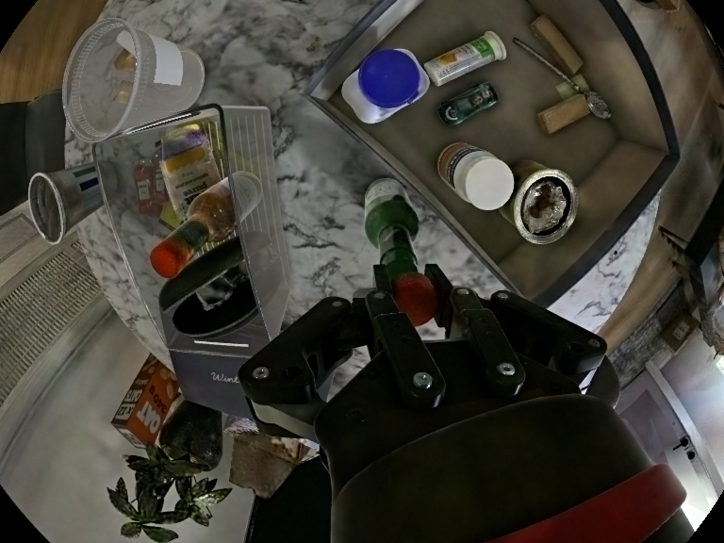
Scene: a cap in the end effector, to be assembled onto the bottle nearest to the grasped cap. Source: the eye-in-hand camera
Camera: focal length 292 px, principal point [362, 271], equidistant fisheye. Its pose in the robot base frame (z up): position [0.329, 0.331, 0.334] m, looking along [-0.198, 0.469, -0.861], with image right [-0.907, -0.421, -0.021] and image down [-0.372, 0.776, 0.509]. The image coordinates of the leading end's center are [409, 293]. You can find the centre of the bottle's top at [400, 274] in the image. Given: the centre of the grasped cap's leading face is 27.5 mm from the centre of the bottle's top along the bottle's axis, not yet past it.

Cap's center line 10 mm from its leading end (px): [413, 301]
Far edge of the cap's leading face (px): [413, 312]
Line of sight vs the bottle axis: 32 deg
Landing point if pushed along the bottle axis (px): [404, 267]
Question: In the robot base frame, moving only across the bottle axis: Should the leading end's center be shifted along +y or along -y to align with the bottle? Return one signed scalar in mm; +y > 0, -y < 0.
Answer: 5.3
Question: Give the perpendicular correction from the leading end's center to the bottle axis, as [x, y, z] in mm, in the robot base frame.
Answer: [0.0, 5.3, 0.0]
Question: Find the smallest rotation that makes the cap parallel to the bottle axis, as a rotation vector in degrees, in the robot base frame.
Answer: [-9, 0, 0]
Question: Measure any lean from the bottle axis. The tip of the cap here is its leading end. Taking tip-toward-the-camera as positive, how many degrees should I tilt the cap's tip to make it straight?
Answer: 7 degrees
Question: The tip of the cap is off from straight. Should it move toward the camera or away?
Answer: toward
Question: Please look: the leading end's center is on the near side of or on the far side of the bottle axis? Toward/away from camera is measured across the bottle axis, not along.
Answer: Near side
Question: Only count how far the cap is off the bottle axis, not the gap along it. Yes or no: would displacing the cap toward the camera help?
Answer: No
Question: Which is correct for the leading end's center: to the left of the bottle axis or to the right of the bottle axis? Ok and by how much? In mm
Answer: 3.3 mm right
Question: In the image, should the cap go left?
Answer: Yes
